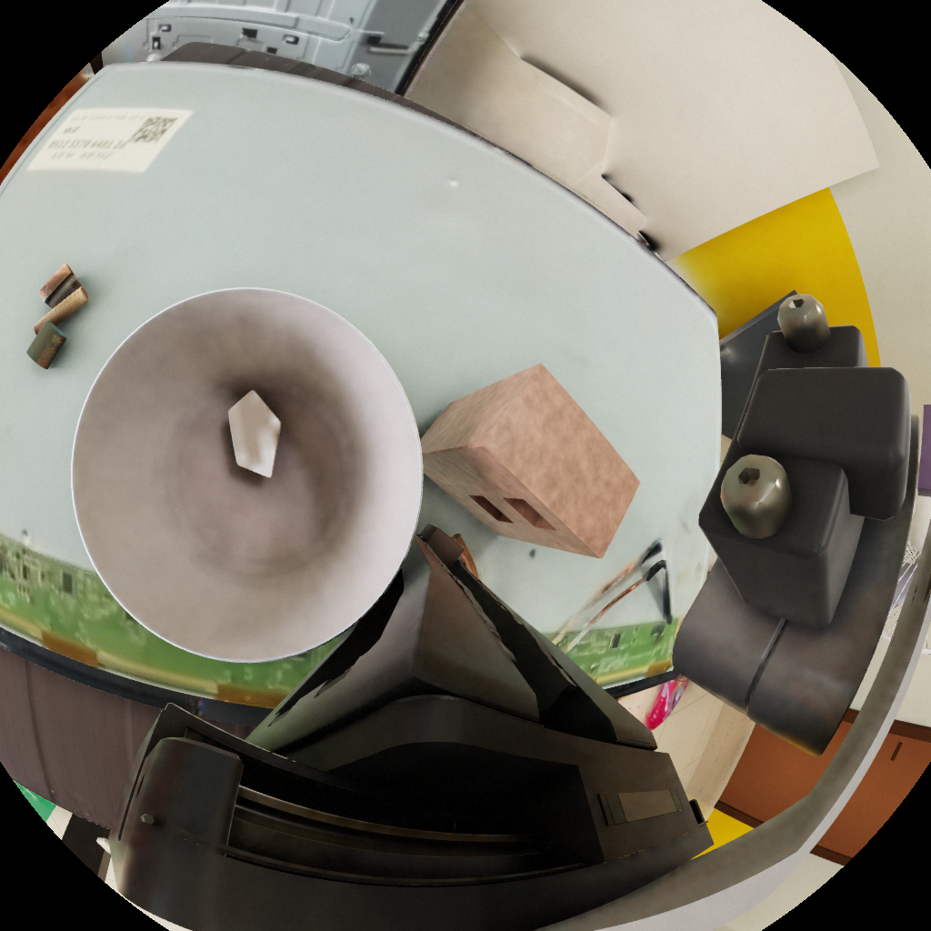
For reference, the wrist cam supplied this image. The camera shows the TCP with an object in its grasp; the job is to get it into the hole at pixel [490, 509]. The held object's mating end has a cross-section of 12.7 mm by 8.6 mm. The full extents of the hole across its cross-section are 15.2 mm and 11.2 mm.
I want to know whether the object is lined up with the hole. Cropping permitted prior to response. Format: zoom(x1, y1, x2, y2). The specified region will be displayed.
zoom(390, 430, 530, 570)
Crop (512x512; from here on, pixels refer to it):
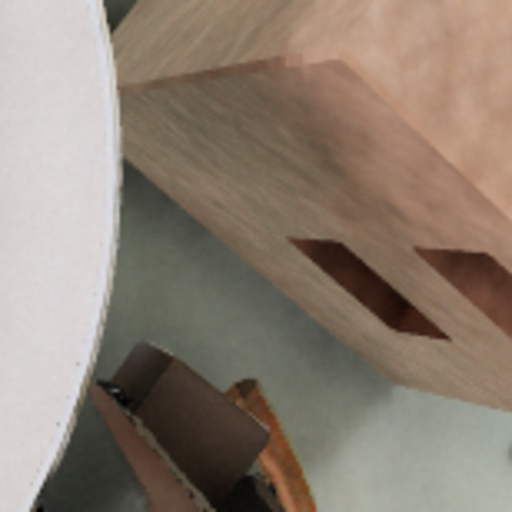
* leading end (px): [208, 384]
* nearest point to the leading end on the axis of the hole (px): [269, 433]
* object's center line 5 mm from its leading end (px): [173, 429]

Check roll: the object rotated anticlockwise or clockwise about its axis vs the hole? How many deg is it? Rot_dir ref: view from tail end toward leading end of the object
3 degrees clockwise

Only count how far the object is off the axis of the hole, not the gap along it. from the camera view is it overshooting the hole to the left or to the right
to the left

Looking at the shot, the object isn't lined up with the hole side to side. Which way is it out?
Left
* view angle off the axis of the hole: 76 degrees

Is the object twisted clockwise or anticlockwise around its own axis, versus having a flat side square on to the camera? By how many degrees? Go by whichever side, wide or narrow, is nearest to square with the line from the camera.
26 degrees clockwise
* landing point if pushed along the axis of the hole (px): [312, 236]

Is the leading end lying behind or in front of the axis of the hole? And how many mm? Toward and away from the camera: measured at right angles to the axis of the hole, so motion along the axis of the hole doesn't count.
4.2 mm in front
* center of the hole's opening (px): [368, 289]
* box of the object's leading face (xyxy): [140, 334, 277, 434]
